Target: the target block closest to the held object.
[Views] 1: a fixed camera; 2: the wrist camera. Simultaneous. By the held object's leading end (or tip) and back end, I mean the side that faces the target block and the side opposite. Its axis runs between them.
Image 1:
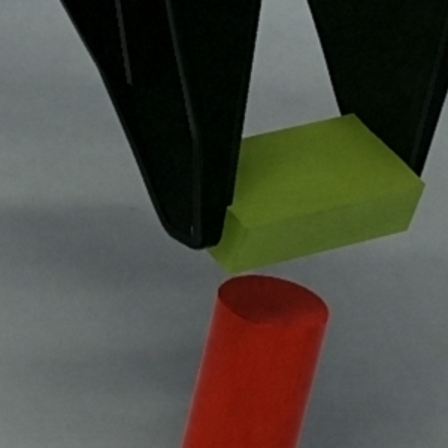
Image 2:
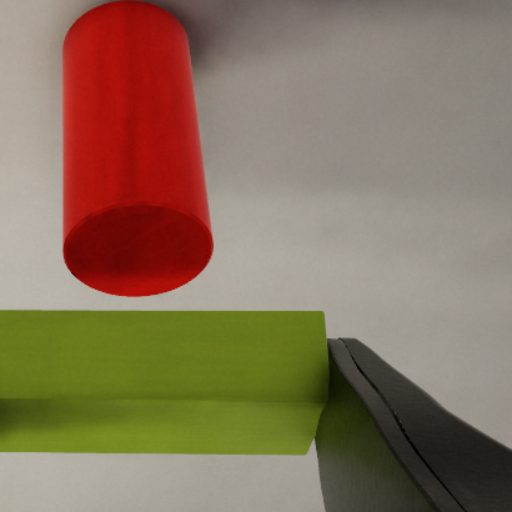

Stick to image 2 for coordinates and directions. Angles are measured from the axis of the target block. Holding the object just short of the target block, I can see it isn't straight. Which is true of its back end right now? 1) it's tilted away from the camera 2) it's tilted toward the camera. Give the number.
1

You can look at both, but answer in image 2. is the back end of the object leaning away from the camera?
yes

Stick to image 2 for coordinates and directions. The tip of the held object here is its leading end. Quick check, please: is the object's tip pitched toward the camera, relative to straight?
Yes

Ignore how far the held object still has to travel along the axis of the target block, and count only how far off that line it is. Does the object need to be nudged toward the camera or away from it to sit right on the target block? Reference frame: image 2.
Away from it

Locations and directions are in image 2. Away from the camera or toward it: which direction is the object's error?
Toward the camera.

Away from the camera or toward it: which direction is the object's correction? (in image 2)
Away from the camera.

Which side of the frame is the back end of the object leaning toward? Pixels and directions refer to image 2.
Left

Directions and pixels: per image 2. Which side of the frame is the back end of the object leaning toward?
Left
